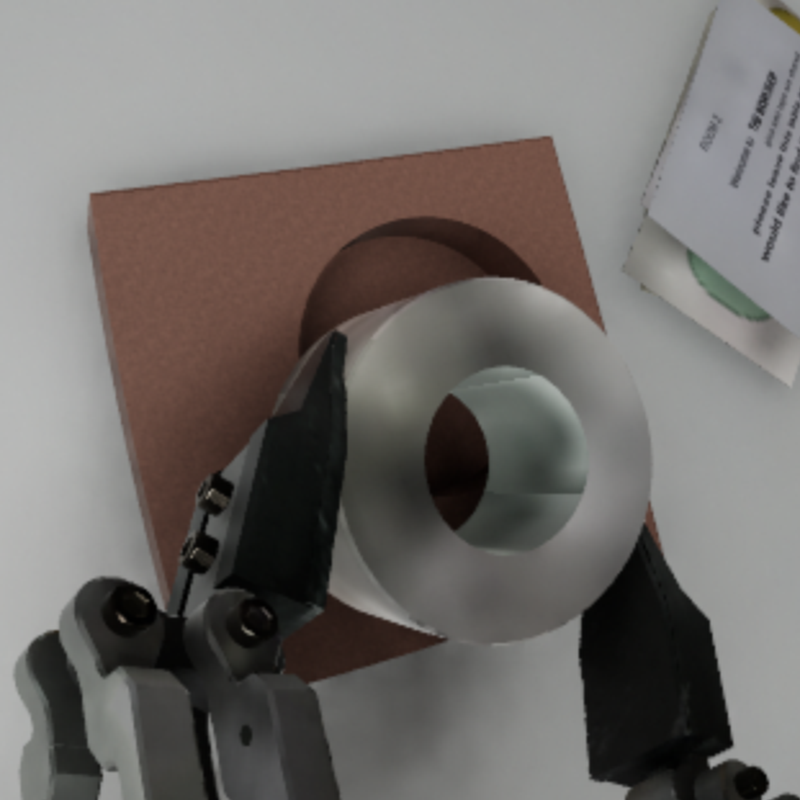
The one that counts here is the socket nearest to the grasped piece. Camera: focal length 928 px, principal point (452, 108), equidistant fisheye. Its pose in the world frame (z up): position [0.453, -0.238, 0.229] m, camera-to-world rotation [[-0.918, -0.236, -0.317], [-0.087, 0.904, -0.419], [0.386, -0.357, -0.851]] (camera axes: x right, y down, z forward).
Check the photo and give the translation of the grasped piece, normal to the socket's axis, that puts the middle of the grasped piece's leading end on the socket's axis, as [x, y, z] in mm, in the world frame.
[-11.4, -26.7, 0.0]

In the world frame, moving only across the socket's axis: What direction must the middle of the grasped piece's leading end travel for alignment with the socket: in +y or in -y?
-y
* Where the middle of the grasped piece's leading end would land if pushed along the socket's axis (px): (379, 463)

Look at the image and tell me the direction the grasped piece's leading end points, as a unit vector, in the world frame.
[0.12, 0.01, -0.99]
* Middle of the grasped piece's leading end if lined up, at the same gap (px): (482, 339)

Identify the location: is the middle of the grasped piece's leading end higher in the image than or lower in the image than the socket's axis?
Lower

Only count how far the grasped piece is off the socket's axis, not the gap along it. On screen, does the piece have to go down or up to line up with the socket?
Up

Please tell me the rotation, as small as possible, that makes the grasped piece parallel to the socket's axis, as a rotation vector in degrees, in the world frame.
[-1, 7, 0]
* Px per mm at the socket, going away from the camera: 4.0

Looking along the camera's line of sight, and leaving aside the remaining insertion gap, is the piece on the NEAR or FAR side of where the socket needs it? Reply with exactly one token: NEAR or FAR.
NEAR

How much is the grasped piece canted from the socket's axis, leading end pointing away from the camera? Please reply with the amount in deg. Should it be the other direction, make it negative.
-6.8

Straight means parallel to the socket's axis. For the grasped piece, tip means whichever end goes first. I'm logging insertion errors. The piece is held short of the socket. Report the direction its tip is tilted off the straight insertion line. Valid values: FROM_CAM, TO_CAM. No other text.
TO_CAM
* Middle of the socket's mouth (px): (438, 353)
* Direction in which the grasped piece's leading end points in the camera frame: [-0.49, 0.33, 0.80]
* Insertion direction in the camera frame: [-0.39, 0.36, 0.85]
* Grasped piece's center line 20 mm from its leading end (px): (471, 461)
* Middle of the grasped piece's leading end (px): (418, 462)
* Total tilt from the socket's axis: 6.9°
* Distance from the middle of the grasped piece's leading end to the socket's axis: 0.0290 m
